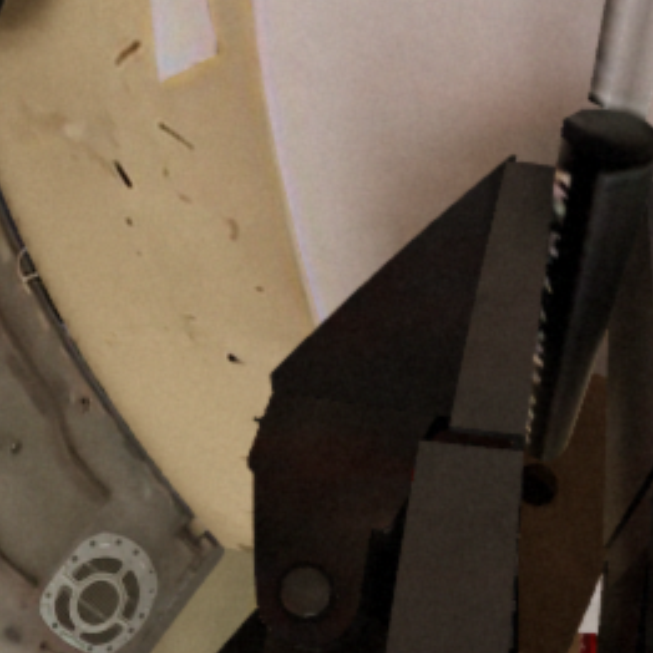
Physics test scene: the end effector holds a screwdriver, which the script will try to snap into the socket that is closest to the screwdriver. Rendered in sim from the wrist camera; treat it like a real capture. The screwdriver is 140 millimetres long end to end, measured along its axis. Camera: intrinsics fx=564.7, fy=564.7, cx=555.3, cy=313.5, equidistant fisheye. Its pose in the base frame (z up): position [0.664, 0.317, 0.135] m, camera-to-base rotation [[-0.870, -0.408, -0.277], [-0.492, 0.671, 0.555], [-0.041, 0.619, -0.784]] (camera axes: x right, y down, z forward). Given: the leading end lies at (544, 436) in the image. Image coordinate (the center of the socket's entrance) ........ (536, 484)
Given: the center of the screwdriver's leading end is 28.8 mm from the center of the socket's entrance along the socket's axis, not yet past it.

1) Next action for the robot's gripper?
It's lined up and straight, so push it straight in.
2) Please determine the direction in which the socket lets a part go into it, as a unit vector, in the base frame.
[-0.39, 0.89, -0.24]
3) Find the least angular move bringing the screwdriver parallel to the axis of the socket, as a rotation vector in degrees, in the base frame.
[-1, 0, 1]
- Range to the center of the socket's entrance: 14.1 cm
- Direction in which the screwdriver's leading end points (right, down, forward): [-0.11, 0.62, 0.78]
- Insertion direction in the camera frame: [-0.09, 0.60, 0.79]
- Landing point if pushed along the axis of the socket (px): (535, 485)
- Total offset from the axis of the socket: 0.5 mm
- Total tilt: 2°
